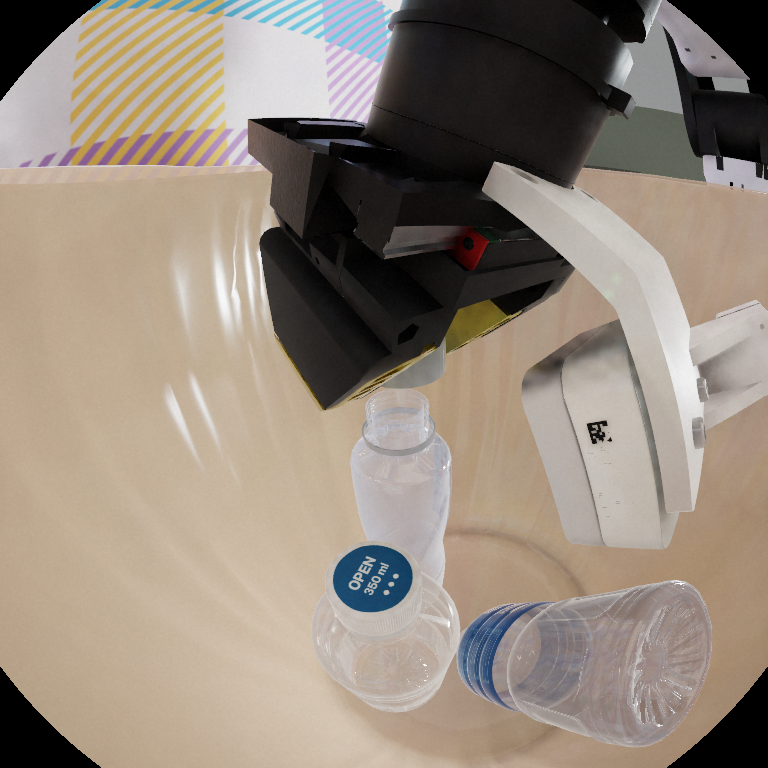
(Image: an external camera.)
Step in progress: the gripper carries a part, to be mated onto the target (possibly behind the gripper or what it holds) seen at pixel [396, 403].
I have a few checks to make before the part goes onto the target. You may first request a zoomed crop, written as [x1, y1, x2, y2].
[330, 280, 480, 430]
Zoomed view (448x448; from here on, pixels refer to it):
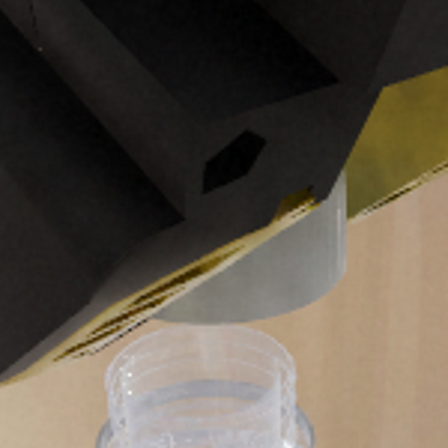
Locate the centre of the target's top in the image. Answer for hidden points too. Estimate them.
(199,367)
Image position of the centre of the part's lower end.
(218,262)
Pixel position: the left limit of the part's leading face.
(91,269)
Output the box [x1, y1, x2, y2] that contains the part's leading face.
[90, 212, 346, 325]
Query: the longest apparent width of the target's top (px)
191 px
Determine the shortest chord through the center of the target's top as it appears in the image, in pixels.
102 px
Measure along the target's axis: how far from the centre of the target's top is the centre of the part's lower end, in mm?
19.2 mm
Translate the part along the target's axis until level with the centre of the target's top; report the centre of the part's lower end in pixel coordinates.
(224,380)
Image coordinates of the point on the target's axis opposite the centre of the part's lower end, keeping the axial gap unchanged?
(191,251)
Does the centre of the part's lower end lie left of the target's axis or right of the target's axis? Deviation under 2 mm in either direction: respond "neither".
right
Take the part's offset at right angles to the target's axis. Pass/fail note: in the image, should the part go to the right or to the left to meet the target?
To the left
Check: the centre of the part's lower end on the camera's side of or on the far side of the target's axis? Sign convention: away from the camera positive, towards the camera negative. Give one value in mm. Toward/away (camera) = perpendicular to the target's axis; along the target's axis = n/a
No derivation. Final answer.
-4.0
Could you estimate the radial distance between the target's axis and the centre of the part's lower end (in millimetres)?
5.3 mm
